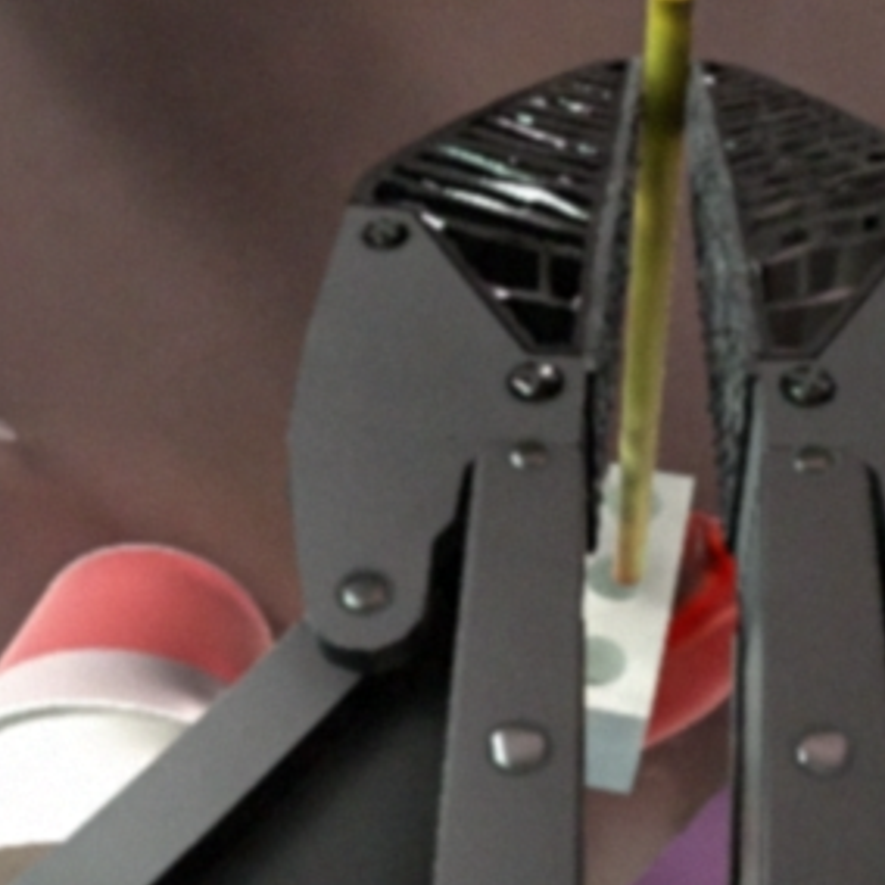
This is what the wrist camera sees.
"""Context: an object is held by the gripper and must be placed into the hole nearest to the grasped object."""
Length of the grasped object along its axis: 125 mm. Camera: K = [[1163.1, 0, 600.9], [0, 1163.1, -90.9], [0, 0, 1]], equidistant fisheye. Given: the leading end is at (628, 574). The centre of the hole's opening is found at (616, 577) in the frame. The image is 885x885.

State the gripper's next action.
Tilt the object's rear end 3.1° right and 2.0° farther from the camera, pivoting on its leading end. Move the object 2 mm left. Then push it straight in.

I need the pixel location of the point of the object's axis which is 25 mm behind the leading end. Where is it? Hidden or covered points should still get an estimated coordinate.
(635, 495)

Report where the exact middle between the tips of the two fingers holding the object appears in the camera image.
(664, 87)

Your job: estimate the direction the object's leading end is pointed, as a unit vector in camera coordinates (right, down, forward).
[-0.03, 0.93, 0.37]

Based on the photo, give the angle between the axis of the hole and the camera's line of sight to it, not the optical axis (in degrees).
37.3

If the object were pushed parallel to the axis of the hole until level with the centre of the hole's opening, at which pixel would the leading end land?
(627, 579)

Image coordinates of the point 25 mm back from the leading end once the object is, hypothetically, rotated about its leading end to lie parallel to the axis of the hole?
(643, 493)

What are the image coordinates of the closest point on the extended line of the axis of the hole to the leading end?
(616, 572)
